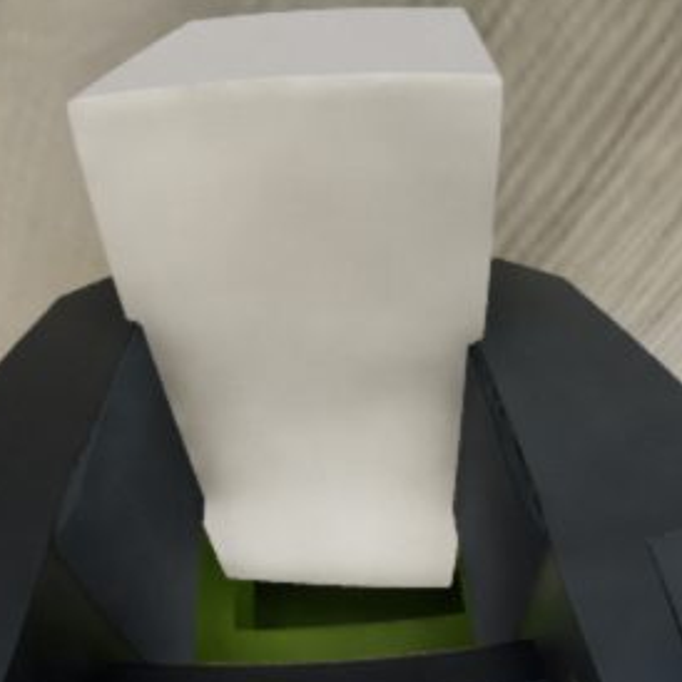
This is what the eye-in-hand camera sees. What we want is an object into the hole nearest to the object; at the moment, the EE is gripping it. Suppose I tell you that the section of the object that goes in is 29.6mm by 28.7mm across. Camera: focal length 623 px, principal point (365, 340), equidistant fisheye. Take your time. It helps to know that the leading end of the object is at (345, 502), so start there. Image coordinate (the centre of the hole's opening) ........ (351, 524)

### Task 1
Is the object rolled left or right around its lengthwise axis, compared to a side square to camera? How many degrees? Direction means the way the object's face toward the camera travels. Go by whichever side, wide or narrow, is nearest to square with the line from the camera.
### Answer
Left, 10°
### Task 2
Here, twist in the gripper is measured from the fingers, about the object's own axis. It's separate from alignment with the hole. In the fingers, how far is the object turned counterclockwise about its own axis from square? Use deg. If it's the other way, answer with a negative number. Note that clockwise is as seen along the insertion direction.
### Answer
-7
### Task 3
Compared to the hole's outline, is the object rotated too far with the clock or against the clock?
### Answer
with
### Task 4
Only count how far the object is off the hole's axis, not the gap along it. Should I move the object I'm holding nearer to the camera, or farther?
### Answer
I should move it nearer.
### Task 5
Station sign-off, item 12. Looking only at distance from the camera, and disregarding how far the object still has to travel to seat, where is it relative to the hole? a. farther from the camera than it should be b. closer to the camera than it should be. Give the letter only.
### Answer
a
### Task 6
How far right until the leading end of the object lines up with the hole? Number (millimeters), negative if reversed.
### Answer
0.6
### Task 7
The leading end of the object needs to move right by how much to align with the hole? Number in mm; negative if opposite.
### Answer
0.6
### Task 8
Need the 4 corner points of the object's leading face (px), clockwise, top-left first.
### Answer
(261, 426), (445, 430), (451, 592), (226, 582)
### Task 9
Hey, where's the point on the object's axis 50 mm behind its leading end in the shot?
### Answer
(312, 172)
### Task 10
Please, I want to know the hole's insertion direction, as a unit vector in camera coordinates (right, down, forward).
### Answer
[0.03, 0.78, 0.63]
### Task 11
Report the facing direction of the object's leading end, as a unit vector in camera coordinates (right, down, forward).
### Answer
[0.04, 0.77, 0.63]
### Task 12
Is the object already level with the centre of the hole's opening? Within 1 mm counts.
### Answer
Yes
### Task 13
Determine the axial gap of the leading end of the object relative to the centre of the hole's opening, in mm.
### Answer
0.9 mm
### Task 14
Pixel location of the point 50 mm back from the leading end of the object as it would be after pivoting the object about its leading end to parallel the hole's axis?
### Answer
(317, 170)
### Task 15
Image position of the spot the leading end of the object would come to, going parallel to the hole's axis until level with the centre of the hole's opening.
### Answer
(345, 505)
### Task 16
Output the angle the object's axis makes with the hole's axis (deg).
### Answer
1°
